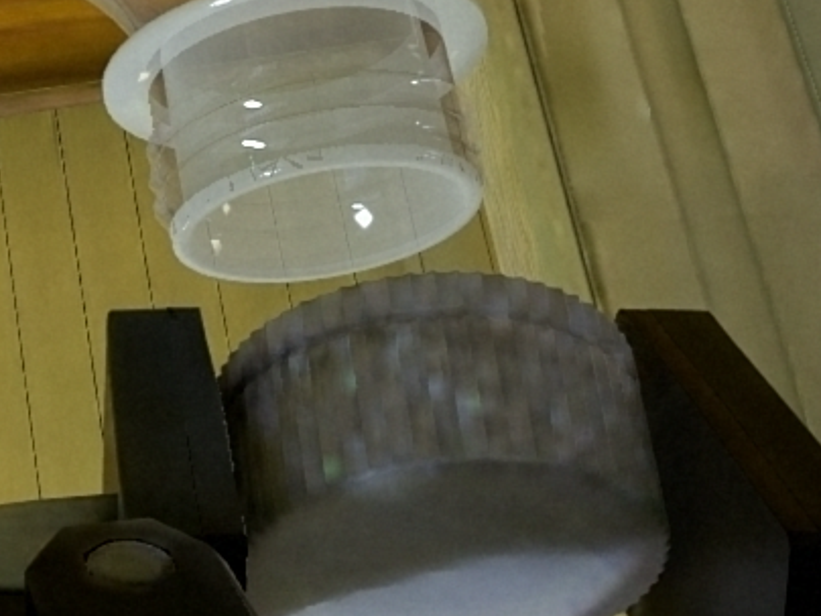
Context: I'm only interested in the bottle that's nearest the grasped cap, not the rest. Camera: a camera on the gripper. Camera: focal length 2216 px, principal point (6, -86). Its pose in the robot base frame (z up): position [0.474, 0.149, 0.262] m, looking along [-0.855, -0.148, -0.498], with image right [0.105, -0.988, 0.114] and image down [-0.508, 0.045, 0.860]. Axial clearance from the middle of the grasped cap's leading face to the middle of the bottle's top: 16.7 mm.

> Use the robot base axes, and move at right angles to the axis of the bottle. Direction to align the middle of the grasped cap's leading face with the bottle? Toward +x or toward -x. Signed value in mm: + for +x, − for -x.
-9
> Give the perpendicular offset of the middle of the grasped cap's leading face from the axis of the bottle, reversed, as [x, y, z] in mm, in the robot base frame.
[-9.3, 1.6, 0.0]
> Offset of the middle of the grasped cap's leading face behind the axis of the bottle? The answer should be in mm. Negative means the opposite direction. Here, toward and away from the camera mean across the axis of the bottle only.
-8
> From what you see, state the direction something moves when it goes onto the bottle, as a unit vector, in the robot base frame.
[0.00, 0.00, -1.00]
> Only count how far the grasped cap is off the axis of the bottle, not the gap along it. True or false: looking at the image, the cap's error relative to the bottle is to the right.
True
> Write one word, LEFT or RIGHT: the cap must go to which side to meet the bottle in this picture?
LEFT
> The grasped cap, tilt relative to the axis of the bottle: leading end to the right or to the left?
Right
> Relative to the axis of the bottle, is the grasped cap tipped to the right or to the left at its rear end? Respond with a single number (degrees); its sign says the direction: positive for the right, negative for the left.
-3
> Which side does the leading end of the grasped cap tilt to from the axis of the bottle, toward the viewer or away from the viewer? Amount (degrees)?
15° away
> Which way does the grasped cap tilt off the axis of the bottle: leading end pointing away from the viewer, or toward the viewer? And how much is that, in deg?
15° away
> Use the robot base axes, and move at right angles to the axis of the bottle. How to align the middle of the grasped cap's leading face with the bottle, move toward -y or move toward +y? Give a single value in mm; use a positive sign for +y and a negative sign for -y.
2
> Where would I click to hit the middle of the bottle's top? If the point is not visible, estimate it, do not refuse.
(326, 225)
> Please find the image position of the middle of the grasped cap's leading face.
(420, 387)
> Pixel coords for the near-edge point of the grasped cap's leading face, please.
(400, 268)
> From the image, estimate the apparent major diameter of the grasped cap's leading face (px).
423
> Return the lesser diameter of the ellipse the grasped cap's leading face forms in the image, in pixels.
223
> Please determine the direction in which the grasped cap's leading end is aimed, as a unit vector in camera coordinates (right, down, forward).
[-0.01, -0.72, 0.70]
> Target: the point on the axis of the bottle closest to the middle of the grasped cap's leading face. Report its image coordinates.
(367, 429)
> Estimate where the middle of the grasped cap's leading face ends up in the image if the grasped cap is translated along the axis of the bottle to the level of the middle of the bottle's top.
(374, 176)
